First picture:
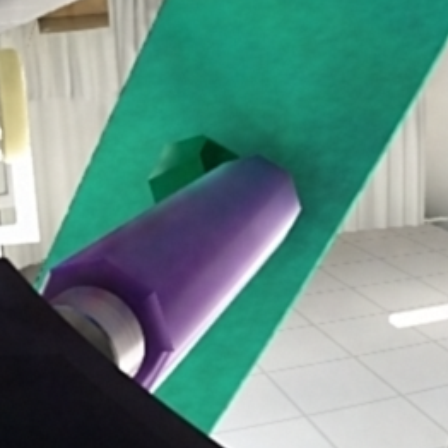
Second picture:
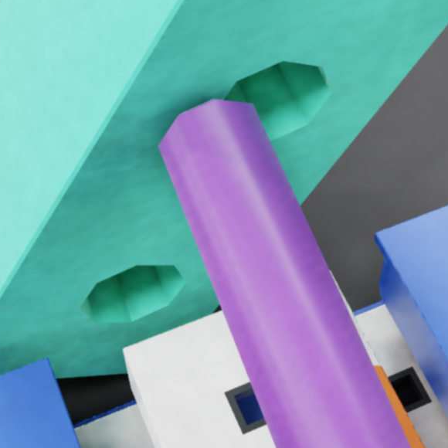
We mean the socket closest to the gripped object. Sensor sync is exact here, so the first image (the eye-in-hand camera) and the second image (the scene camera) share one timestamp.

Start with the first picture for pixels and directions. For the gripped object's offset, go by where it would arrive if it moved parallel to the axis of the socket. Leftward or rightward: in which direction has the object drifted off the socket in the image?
Rightward
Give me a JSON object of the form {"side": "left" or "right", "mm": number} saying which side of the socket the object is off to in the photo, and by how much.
{"side": "right", "mm": 13.3}
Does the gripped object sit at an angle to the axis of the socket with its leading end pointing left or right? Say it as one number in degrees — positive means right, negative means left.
0
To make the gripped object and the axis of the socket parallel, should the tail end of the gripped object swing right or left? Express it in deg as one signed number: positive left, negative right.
0
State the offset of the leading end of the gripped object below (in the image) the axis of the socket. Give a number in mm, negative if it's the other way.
0.7
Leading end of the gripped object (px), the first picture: (255, 199)
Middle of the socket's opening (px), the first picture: (198, 188)
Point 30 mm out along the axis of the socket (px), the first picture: (145, 221)
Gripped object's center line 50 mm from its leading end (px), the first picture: (170, 272)
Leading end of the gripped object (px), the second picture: (208, 129)
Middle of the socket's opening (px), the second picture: (273, 104)
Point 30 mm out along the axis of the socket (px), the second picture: (334, 234)
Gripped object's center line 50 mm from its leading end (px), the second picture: (311, 371)
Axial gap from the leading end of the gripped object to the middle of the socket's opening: 2.8 mm
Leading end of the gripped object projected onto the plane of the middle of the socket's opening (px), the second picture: (203, 117)
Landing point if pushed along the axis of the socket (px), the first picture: (259, 196)
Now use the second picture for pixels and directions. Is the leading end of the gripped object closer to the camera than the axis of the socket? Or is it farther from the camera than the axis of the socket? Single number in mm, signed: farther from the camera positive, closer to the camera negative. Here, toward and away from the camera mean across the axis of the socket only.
-4.7
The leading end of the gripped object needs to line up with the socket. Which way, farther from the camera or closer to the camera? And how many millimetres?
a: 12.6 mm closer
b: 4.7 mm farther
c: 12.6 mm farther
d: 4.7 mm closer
b
